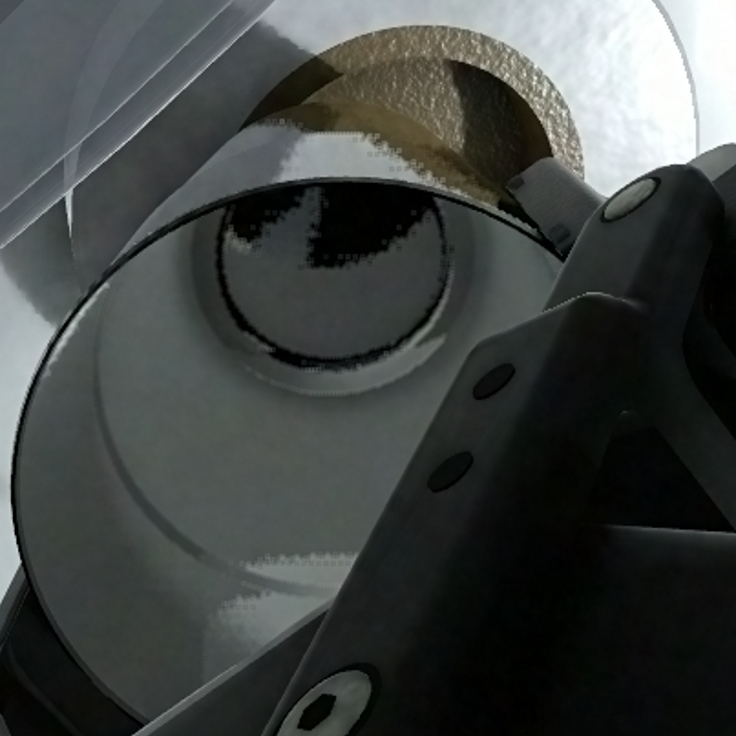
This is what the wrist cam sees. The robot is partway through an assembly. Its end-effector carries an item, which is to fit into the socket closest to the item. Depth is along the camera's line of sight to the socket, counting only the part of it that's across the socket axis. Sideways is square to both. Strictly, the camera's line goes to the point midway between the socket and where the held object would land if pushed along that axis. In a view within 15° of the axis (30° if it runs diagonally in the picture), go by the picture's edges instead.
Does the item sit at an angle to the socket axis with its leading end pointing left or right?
right
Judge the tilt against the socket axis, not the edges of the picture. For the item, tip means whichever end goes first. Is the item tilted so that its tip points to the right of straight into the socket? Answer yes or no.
yes
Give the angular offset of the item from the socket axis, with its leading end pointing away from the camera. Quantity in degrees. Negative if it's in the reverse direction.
16.4
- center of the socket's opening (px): (400, 216)
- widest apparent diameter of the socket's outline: 334 px
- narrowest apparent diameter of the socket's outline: 282 px
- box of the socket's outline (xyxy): [238, 57, 555, 358]
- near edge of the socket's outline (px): (324, 83)
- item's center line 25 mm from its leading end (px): (335, 293)
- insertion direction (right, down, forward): [-0.23, -0.48, 0.85]
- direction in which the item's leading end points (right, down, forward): [0.00, -0.30, 0.95]
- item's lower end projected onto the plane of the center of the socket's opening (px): (320, 227)
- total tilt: 17.3°
